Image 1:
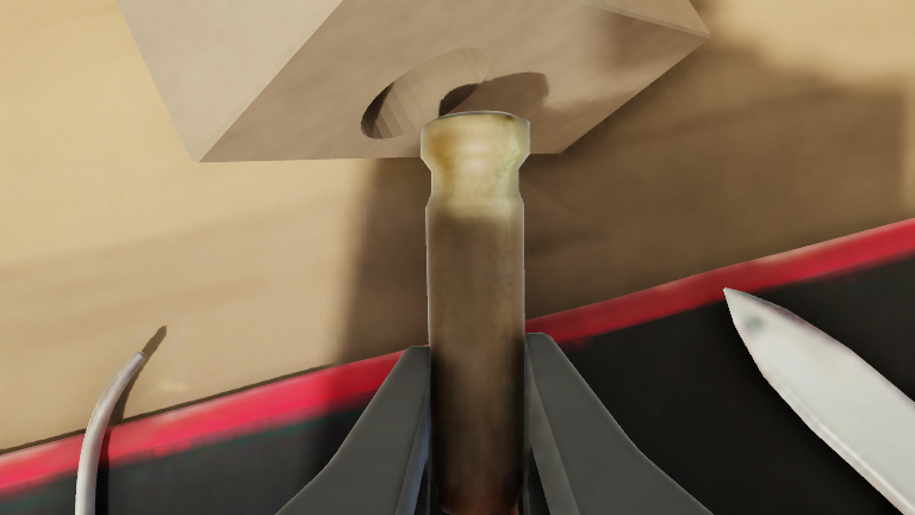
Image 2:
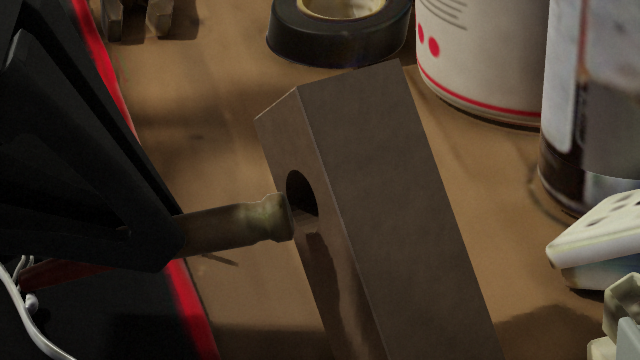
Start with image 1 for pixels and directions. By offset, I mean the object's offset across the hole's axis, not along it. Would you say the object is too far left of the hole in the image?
No
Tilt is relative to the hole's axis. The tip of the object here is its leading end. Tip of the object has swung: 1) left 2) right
2
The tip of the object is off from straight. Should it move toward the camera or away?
away
